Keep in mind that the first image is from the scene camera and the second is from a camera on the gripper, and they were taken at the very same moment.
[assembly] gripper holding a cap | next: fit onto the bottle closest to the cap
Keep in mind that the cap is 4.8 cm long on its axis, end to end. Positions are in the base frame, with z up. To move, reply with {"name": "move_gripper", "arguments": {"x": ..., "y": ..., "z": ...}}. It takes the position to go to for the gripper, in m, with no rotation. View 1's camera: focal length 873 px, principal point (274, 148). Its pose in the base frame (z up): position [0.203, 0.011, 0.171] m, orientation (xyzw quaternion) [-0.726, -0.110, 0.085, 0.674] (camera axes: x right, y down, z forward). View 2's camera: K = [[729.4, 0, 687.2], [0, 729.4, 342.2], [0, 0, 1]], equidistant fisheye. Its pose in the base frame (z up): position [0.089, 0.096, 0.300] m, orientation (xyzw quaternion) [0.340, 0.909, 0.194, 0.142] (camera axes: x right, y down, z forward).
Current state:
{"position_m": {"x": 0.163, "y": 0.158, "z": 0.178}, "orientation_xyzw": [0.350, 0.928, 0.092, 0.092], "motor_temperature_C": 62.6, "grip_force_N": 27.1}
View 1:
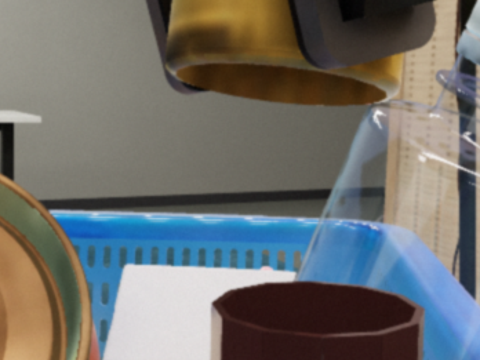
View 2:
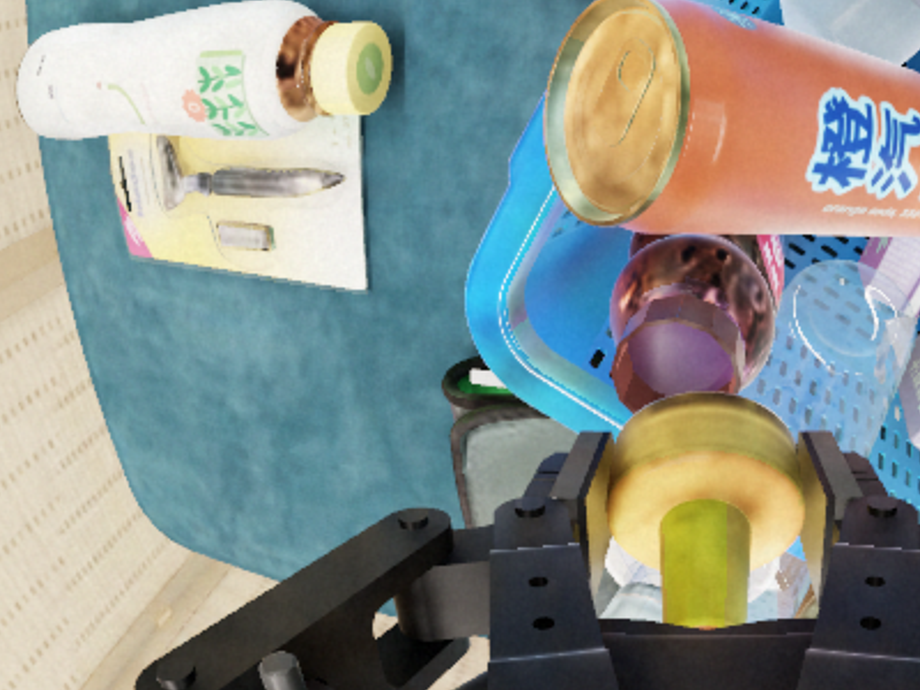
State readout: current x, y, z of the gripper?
{"x": 0.163, "y": 0.158, "z": 0.178}

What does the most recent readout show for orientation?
[0.350, 0.928, 0.092, 0.092]
